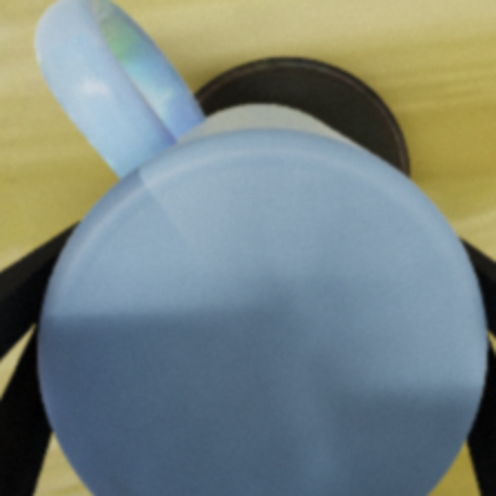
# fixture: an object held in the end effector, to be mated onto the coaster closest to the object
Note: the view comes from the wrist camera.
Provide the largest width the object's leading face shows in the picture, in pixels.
220 px

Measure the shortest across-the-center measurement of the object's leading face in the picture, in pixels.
215 px

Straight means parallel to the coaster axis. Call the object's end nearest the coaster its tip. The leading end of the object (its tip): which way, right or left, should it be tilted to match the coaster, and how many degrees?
Left, 2°

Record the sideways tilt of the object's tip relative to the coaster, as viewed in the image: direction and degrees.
Right, 2°

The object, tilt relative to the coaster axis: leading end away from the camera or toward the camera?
away

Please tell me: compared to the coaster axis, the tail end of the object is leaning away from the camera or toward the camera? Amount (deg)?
toward, 8 degrees

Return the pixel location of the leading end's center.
(260, 213)

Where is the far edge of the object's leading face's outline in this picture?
(289, 316)

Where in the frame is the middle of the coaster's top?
(285, 187)

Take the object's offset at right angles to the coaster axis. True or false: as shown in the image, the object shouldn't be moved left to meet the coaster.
True

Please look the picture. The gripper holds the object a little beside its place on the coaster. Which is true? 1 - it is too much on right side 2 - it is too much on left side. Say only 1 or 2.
2

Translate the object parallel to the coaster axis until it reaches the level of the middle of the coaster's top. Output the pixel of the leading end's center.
(255, 189)

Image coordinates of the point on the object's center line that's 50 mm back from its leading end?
(262, 266)
